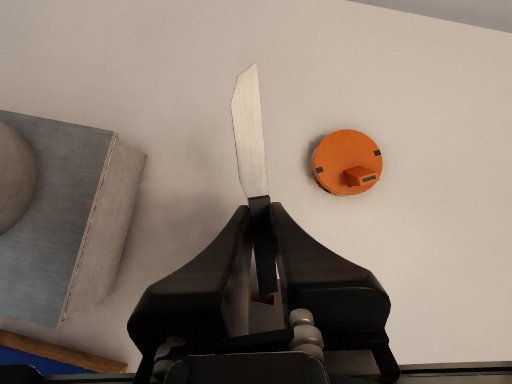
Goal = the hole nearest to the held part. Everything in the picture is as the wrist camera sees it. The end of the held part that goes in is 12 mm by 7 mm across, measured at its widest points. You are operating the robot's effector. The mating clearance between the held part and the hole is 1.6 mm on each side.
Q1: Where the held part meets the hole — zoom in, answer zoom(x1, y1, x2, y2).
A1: zoom(200, 220, 310, 330)
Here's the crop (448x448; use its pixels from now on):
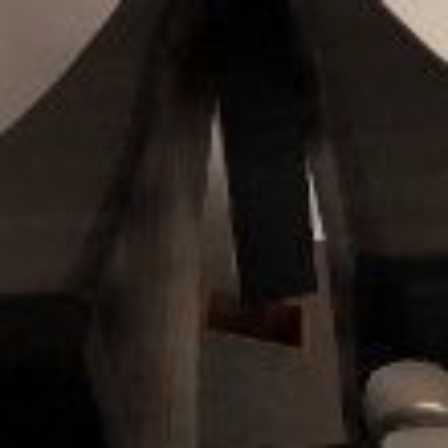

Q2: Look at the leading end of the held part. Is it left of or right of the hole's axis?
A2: right

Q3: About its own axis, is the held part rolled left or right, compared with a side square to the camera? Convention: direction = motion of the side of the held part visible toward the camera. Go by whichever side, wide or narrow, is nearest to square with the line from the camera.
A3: right

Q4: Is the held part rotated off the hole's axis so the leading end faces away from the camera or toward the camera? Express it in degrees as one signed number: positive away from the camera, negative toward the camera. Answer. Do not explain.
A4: +10

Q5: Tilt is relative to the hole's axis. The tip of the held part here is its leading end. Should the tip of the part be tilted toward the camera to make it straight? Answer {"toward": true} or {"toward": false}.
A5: {"toward": true}

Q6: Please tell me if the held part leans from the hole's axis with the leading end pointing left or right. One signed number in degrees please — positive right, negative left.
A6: +14

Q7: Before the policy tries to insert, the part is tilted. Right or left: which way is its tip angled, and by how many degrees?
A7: Right, 14 degrees

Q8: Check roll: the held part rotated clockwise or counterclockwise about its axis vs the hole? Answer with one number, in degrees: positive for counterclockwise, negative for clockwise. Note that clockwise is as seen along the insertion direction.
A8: +13

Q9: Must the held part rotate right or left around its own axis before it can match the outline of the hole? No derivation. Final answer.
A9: left
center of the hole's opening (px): (254, 317)
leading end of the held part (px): (275, 285)
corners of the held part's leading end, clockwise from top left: (233, 276), (307, 262), (319, 293), (241, 309)
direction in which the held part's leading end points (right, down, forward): [0.10, 0.96, 0.27]
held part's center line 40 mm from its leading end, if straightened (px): (322, 39)
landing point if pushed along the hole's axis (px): (268, 321)
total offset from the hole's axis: 2 mm
